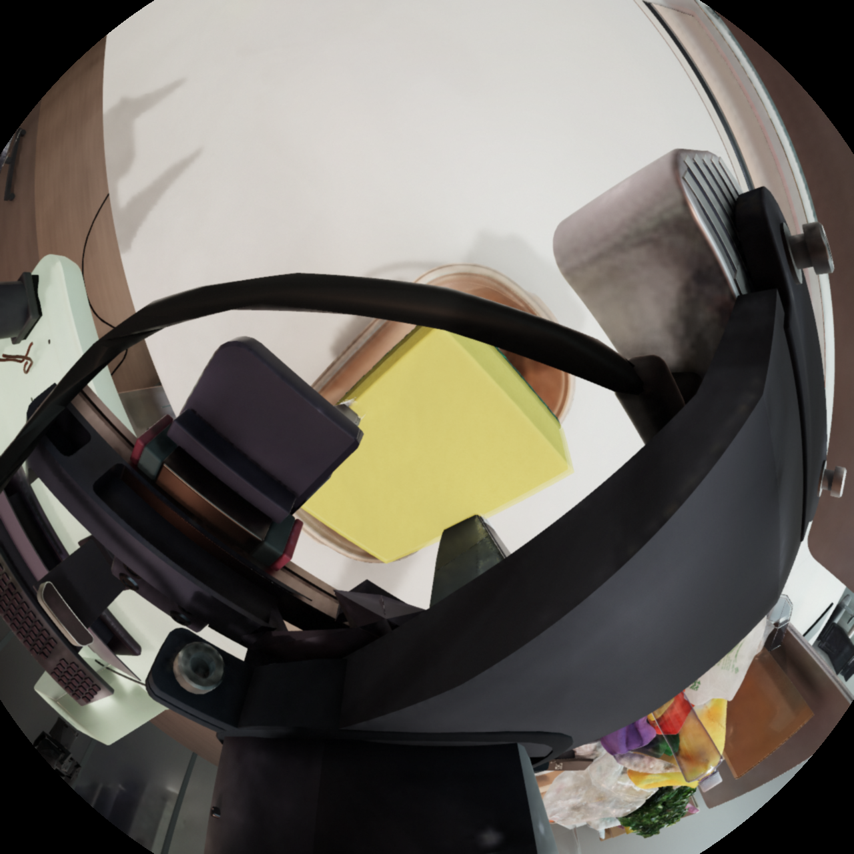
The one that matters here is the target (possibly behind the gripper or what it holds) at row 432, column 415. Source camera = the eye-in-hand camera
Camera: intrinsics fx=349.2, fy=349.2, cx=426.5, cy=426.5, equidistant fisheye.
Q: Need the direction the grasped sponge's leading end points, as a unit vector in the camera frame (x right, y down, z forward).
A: [0.14, -0.59, 0.79]
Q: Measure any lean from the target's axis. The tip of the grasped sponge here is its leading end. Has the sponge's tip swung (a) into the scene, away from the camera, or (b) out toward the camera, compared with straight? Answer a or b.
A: b
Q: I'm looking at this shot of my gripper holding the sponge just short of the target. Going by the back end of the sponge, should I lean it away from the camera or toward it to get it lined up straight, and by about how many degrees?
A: Toward the camera, 19.0°
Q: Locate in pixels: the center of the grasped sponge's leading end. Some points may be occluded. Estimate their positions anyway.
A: x=417, y=430
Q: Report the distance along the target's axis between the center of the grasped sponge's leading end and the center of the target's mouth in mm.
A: 29.2 mm
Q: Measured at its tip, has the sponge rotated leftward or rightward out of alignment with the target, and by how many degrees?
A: Rightward, 11.1°
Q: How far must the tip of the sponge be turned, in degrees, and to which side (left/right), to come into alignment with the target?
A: 11.1 degrees, left
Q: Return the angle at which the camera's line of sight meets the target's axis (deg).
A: 18.2
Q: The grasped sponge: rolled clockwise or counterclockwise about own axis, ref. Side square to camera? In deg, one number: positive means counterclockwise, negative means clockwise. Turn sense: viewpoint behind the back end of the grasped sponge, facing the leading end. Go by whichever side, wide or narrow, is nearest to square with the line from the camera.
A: -32.1
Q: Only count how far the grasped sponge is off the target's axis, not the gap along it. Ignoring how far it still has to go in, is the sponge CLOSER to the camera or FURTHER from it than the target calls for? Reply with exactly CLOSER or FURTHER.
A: CLOSER
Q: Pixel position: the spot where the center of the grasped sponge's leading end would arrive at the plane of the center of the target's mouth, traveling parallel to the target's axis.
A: x=416, y=413
